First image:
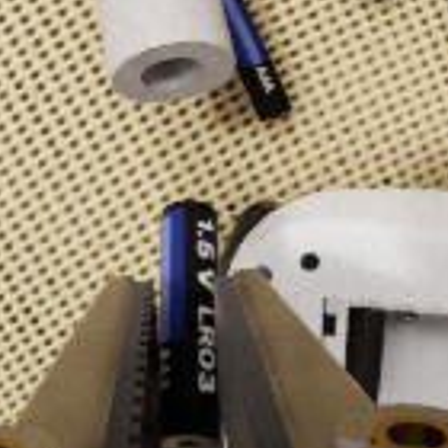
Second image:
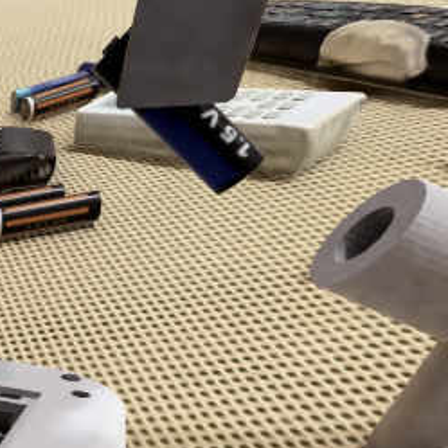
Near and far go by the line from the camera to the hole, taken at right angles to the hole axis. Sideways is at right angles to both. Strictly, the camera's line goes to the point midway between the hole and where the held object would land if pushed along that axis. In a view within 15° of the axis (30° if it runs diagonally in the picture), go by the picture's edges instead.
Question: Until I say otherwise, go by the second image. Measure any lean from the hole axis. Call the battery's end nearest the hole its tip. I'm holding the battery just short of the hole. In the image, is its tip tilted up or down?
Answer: Down
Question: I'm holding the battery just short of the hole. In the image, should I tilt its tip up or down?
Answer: Up
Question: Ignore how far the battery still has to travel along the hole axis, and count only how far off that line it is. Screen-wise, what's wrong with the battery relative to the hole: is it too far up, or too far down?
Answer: It's too far up on the screen.
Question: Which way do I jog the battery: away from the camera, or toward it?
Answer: toward
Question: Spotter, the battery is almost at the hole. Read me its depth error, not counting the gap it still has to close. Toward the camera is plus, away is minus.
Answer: -2.1 mm
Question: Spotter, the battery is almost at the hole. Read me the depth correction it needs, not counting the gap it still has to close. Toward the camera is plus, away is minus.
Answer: +2.1 mm
